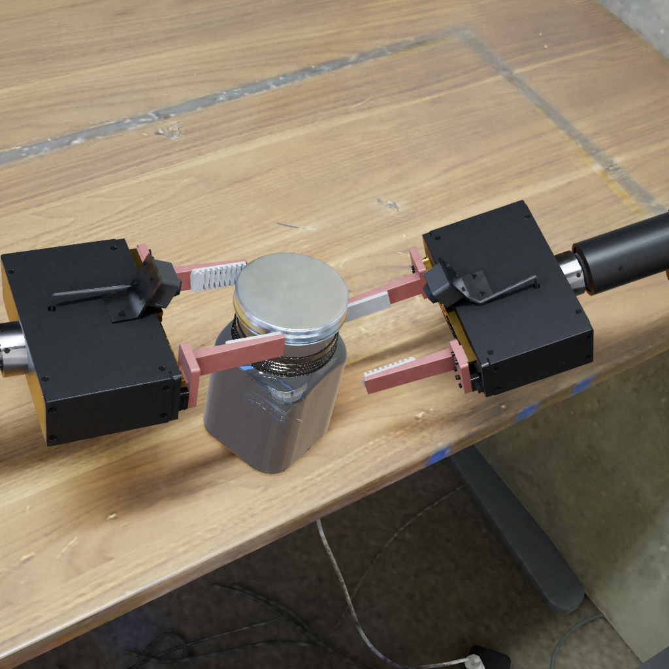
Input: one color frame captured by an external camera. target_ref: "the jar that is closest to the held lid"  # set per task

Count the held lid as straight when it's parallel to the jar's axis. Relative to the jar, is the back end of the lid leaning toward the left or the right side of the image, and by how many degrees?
Toward the left side, 2 degrees
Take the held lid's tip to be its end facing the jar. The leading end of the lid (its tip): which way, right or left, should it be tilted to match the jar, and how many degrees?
Left, 2°
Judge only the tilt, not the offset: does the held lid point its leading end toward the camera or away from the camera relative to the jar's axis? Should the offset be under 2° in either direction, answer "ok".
toward
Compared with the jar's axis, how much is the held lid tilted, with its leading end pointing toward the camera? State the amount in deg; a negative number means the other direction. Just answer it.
3
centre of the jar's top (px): [288, 318]
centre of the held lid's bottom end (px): [289, 305]
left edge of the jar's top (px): [237, 308]
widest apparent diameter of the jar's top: 104 px
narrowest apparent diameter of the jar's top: 76 px
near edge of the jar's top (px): [279, 357]
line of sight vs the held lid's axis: 47°
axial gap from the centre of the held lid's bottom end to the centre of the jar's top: 13.8 mm
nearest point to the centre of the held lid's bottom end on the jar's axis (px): [290, 306]
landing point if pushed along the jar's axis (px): [286, 318]
